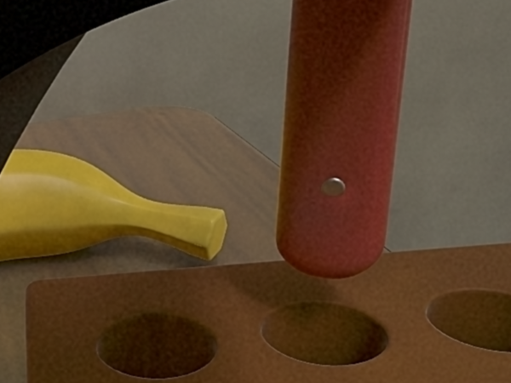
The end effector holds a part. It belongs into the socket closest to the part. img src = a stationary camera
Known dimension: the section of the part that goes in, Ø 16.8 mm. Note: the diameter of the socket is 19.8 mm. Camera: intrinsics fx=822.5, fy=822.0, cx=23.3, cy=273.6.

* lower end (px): (326, 266)
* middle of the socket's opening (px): (323, 331)
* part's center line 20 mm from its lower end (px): (336, 158)
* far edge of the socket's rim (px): (325, 301)
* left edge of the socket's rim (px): (260, 325)
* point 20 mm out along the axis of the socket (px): (332, 222)
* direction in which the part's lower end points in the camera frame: [0.12, 0.83, 0.55]
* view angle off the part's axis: 57 degrees
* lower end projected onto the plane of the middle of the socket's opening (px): (322, 316)
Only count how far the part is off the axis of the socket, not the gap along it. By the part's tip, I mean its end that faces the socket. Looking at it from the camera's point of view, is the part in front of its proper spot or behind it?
behind
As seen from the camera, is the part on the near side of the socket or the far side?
far
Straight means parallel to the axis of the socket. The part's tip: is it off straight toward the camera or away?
Away, by 6°.
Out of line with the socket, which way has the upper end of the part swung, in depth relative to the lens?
Toward the lens
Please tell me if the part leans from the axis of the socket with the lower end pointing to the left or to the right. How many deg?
0 degrees
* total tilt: 6 degrees
